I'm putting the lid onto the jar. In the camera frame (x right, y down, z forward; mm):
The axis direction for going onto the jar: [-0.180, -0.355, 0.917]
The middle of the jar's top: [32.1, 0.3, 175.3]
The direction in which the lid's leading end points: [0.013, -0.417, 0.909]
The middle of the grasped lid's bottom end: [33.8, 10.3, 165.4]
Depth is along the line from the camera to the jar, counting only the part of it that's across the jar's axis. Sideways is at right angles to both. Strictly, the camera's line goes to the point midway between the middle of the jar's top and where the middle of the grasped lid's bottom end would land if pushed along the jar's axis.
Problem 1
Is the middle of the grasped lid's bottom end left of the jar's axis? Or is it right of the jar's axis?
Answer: Left
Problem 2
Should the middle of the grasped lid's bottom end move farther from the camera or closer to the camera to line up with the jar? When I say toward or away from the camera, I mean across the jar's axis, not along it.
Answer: Closer
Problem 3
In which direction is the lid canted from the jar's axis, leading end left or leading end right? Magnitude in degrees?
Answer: Right, 10.6 deg
